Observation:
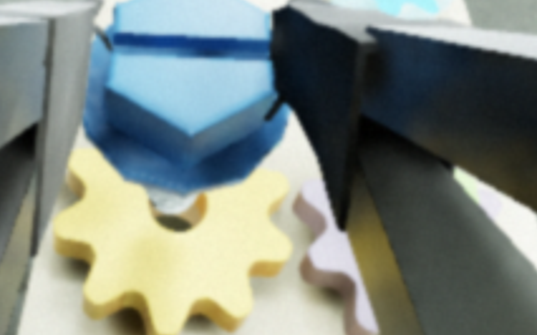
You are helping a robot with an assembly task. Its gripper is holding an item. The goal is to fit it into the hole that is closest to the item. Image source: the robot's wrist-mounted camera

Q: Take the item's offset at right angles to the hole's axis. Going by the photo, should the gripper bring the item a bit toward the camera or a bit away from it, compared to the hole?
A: A bit away from the camera, 4.3 mm.
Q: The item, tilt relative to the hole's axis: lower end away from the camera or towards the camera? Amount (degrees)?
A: 9° away
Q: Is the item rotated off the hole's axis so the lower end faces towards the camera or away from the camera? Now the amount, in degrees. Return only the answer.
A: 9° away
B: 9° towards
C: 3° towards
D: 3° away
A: A
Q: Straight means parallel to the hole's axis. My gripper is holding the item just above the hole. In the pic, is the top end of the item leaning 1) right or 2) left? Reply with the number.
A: 2
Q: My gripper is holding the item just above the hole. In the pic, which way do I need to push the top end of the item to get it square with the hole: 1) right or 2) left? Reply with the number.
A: 1
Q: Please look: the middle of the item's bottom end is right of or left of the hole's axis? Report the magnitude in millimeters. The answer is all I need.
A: 1.9 mm left
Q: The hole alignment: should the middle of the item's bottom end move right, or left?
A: right
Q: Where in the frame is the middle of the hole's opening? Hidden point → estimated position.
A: (178, 202)
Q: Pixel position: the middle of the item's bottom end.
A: (172, 189)
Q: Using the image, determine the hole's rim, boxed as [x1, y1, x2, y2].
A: [148, 174, 207, 231]
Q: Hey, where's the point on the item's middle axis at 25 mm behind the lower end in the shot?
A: (180, 141)
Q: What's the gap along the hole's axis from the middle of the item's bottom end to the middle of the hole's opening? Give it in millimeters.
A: 13.0 mm
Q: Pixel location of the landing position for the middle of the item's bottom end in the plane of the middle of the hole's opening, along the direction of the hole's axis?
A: (165, 217)
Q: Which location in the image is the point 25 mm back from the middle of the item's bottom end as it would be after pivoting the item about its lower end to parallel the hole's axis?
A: (191, 123)
